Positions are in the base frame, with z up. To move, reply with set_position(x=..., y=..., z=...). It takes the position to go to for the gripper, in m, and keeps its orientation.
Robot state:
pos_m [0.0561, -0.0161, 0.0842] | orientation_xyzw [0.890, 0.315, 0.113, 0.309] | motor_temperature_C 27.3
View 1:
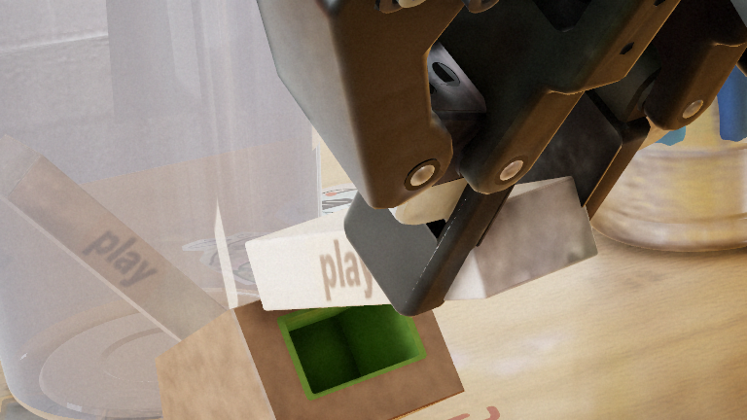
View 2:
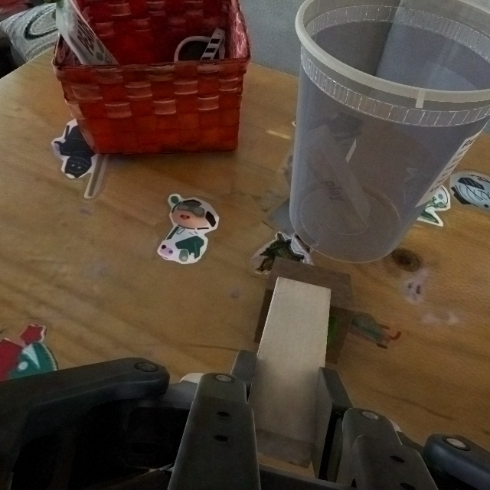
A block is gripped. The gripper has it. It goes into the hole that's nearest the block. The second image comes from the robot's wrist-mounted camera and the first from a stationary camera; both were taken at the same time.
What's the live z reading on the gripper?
0.0842
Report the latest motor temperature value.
27.3 C
